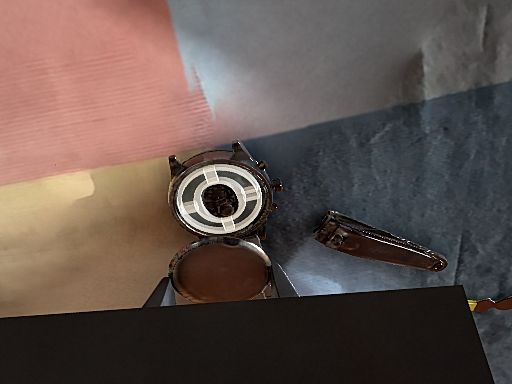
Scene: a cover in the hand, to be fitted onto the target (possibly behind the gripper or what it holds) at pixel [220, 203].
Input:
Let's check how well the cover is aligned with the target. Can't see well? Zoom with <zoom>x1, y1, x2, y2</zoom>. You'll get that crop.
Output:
<zoom>90, 100, 320, 330</zoom>
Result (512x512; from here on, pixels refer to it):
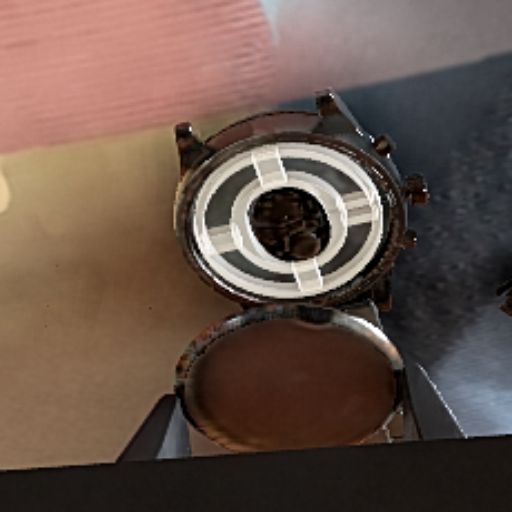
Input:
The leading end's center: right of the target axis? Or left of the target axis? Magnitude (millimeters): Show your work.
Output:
Leading end at (291, 383), target at (289, 229)
Gap along the axis ≈ 29.5 mm
Pushed straight on, it lands at (289, 270)
Its miss has a component of 1.1 px left
Scale that way ≈ 5.18 px/mm
Offset = 1.1 / 5.18 = 0.2 mm
Final answer: 0.2 mm left
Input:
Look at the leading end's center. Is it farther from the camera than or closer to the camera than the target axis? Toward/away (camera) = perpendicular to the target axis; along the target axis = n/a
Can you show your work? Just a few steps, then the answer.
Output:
Leading end at (291, 383), target at (289, 229)
Gap along the axis ≈ 29.5 mm
Pushed straight on, it lands at (289, 270)
Its miss has a component of 41.3 px farther from the camera
Scale that way ≈ 4.0 px/mm
Offset = 41.3 / 4.0 = 10.3 mm
Final answer: Farther
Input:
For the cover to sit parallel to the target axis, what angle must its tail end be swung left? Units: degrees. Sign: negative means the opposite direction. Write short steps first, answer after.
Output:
Leading end at (291, 383)
10 mm back along its center line: (290, 430)
If it were straight, that would be at (291, 429)
The difference has a component of 1.0 px left
At about 6.19 px/mm, that's 1.0 / 6.19 = 0.2 mm
Its tail end leans asin(0.2 / 10) = 1° that way, so its leading end points right
Final answer: -1
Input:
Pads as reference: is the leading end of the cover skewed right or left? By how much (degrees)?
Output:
Can't tell exactly from this view: somewhere between 19° left and 17° right. A closer look or another angle would help.
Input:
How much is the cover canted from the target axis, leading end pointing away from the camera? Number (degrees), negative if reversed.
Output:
-1
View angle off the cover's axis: 48°
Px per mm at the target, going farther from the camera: 4.1
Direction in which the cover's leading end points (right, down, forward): [-0.07, -0.61, 0.79]
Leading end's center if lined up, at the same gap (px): (291, 340)
